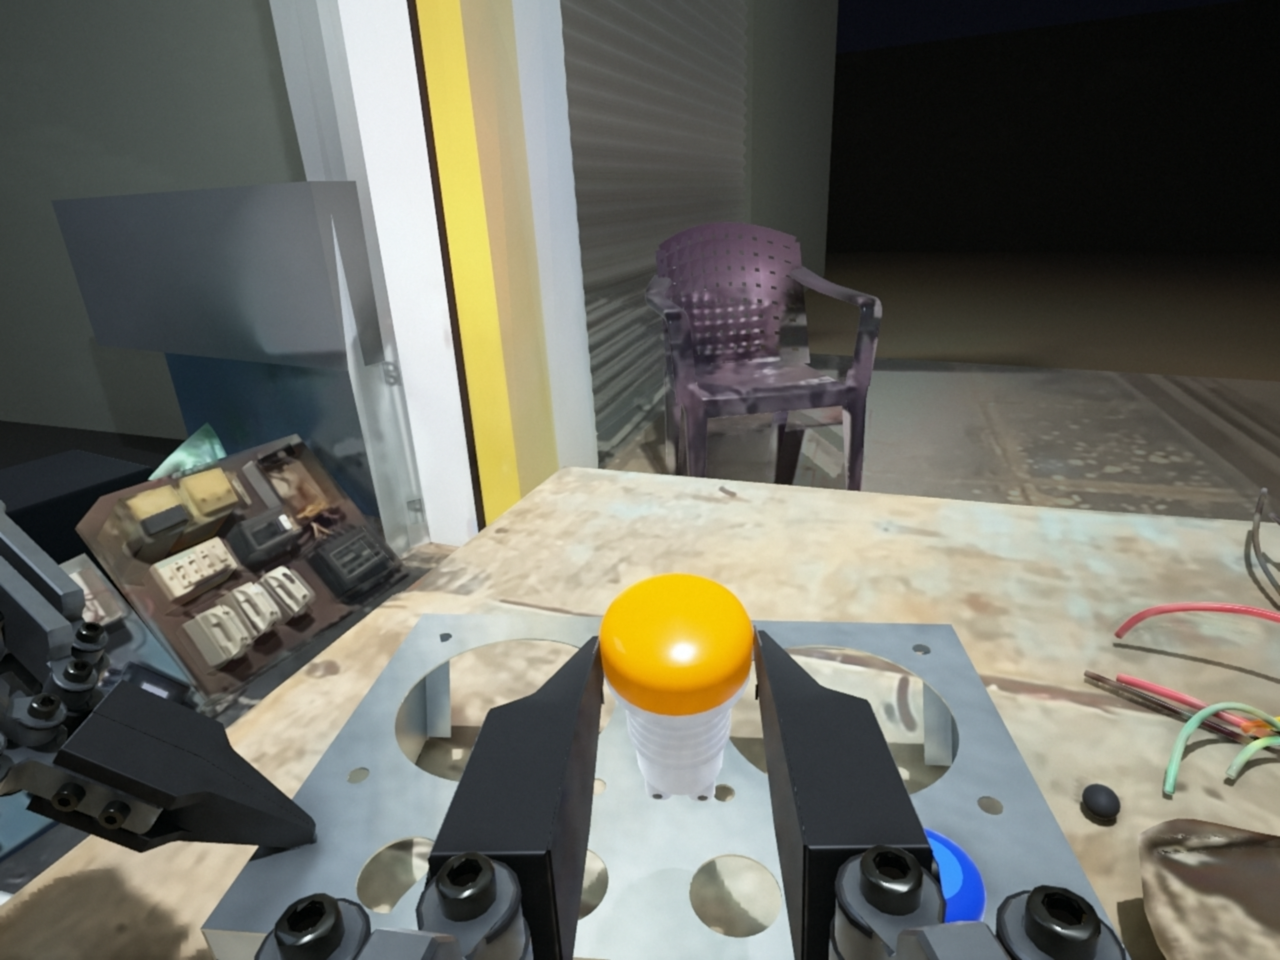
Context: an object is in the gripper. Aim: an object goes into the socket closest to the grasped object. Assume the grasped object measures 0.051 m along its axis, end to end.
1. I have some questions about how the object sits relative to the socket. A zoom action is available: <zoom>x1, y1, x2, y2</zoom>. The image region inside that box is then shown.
<zoom>450, 400, 1010, 960</zoom>
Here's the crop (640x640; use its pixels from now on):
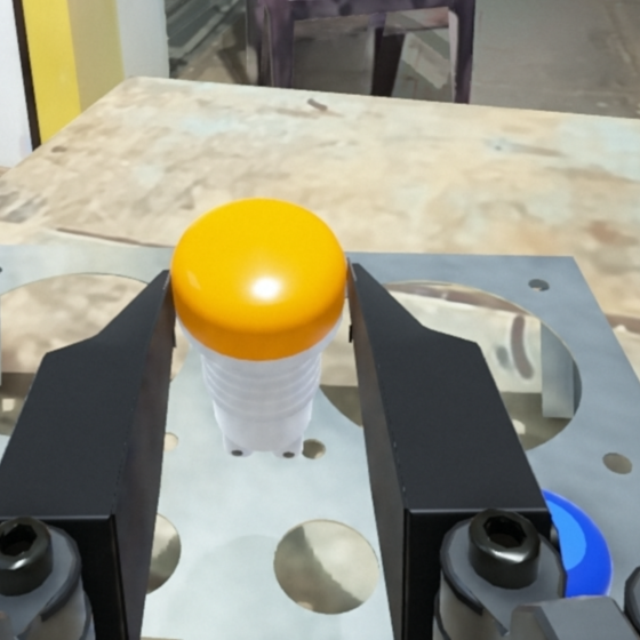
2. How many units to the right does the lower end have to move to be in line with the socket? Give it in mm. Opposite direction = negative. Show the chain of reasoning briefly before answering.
Lower end at [263, 433], socket at [325, 564]
Gap along the axis ≈ 36.2 mm
Pushed straight in, it lands at [267, 570]
Its miss has a component of 58.3 px to the left
Scale that way ≈ 4.92 px/mm
Offset = 58.3 / 4.92 = 11.8 mm
Answer: 11.8
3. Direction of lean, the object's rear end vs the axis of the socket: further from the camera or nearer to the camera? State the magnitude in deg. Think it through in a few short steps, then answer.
If it were straight, the object would be seen about 46° from end-on
It's seen about 31° from end-on
Its rear end leans 46 - 31 = 15° nearer to the camera, so its lower end points further from the camera
Answer: nearer, 15°
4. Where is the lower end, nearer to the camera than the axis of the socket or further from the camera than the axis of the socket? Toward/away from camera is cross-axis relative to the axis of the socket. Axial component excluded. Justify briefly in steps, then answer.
Lower end at [263, 433], socket at [325, 564]
Gap along the axis ≈ 36.2 mm
Pushed straight in, it lands at [267, 570]
Its miss has a component of 9.4 px nearer to the camera
Scale that way ≈ 4.44 px/mm
Offset = 9.4 / 4.44 = 2.1 mm
Answer: nearer
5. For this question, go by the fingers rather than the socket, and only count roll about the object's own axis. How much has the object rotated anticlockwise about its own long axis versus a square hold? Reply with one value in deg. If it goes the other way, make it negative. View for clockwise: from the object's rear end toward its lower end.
-3
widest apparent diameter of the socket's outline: 108 px
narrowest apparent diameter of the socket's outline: 94 px
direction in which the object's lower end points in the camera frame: [0.05, 0.81, 0.58]
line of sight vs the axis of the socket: 38°
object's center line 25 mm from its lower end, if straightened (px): [260, 323]
